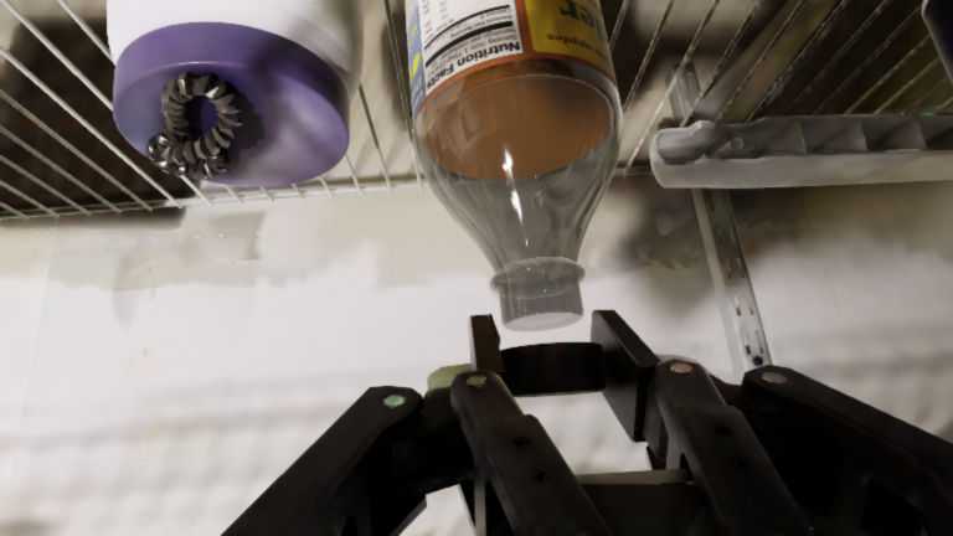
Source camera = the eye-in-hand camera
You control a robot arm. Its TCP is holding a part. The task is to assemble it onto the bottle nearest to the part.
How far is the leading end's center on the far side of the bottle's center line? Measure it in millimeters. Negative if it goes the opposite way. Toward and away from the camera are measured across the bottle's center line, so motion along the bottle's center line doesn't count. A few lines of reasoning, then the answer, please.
Leading end at (549, 349), bottle at (542, 323)
Gap along the axis ≈ 8.6 mm
Pushed straight on, it lands at (545, 320)
Its miss has a component of 2.7 px toward the camera
Scale that way ≈ 0.78 px/mm
Offset = 2.7 / 0.78 = 3.5 mm
Answer: -3.5
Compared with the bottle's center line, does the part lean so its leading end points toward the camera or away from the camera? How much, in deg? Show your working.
If it were straight, the part would be seen about 79° from end-on
It's seen about 84° from end-on
Its rear end leans 84 - 79 = 5° away from the camera, so its leading end points toward the camera
Answer: 5° toward
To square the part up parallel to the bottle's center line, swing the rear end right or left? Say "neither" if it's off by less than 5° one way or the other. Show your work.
Leading end at (549, 349)
10 mm back along its center line: (552, 384)
If it were straight, that would be at (553, 384)
The difference has a component of 1.2 px left
At about 3.56 px/mm, that's 1.2 / 3.56 = 0.3 mm
Its rear end leans asin(0.3 / 10) = 2° that way, so its leading end points right
Answer: neither
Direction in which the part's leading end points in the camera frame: [-0.06, -0.96, 0.26]
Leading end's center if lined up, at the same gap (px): (546, 351)
